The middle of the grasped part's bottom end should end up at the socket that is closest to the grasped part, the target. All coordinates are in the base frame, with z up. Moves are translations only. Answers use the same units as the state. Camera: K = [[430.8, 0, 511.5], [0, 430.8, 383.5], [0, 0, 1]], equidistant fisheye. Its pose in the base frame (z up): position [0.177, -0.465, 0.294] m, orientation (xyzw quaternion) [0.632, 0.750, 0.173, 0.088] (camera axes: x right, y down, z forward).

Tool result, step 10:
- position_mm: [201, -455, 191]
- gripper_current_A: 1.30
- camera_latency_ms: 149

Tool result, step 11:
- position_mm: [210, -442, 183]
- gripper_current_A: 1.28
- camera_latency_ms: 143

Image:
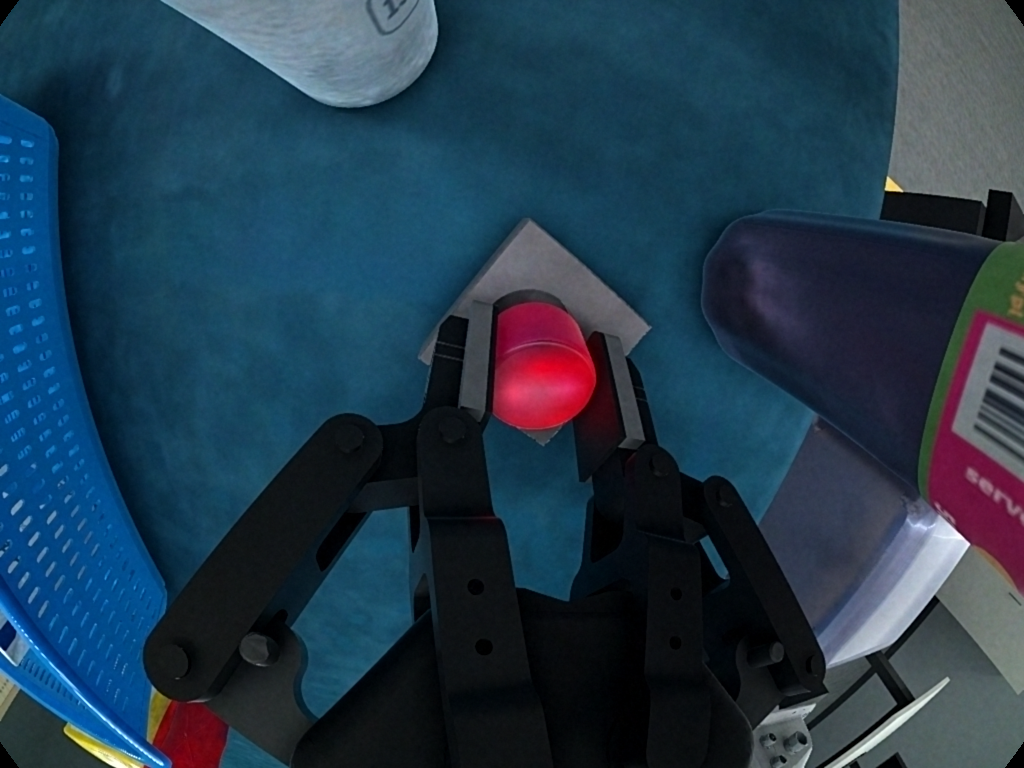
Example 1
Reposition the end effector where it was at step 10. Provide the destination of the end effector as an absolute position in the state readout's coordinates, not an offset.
[201, -455, 191]

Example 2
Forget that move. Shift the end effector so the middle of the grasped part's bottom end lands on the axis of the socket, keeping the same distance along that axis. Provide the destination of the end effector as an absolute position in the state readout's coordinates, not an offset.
[210, -442, 183]
